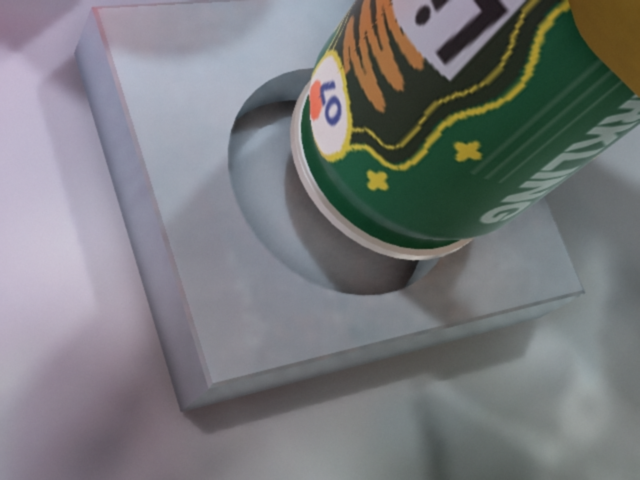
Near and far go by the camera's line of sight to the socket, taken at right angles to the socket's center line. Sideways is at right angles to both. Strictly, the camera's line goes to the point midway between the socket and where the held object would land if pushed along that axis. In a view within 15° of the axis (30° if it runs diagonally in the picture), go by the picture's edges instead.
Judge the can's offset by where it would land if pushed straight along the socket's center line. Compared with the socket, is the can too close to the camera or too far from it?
Too far
